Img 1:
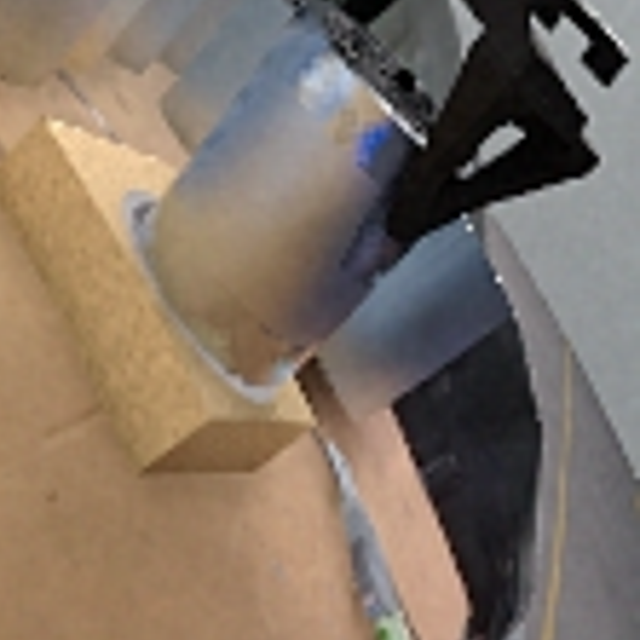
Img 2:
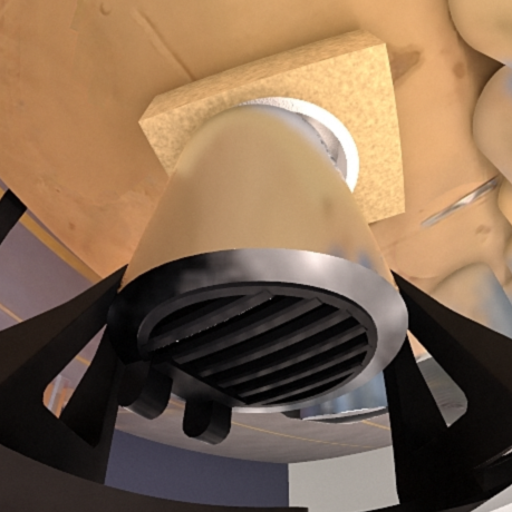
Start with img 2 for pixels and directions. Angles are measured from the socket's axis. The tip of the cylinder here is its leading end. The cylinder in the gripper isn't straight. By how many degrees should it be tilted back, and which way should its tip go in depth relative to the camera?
9°, tip toward the camera
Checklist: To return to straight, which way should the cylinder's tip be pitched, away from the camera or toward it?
The tip should be pitched 9° toward the camera.
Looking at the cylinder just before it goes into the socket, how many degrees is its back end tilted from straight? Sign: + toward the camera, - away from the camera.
+9°
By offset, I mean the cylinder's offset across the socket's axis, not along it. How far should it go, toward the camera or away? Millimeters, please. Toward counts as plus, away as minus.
-5.5 mm
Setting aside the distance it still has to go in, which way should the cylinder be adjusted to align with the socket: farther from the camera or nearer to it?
Farther
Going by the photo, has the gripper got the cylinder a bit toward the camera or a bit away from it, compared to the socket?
A bit toward the camera, 5.5 mm.
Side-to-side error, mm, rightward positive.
-9.9 mm
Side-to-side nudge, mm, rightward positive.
9.9 mm
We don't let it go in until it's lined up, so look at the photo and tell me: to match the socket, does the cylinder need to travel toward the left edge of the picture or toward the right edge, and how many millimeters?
Toward the right edge, 9.9 mm
